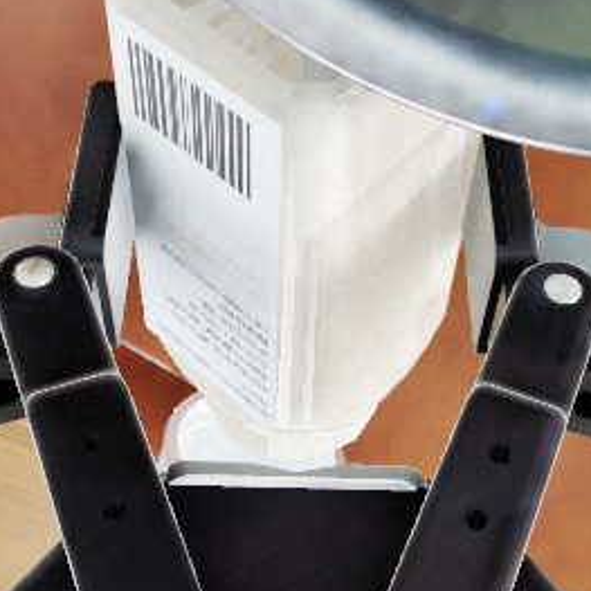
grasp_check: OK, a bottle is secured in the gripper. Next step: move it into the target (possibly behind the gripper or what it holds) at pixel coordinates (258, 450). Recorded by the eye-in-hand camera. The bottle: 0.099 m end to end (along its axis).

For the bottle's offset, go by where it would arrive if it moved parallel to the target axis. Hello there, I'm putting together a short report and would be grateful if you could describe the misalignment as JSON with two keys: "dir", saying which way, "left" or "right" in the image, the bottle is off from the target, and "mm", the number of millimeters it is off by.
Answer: {"dir": "right", "mm": 1.4}
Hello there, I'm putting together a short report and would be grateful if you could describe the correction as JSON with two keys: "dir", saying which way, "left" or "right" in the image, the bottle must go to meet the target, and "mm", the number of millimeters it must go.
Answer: {"dir": "left", "mm": 1.4}
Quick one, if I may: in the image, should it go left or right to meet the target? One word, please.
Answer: left
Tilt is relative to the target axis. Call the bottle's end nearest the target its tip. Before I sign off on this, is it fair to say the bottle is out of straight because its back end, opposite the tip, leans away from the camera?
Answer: No
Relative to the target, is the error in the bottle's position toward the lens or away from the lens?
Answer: Toward the lens
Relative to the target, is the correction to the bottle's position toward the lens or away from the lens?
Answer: Away from the lens
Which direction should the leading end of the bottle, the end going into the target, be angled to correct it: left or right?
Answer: left
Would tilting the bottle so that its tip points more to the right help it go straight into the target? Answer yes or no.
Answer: no
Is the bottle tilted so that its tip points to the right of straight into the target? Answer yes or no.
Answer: yes
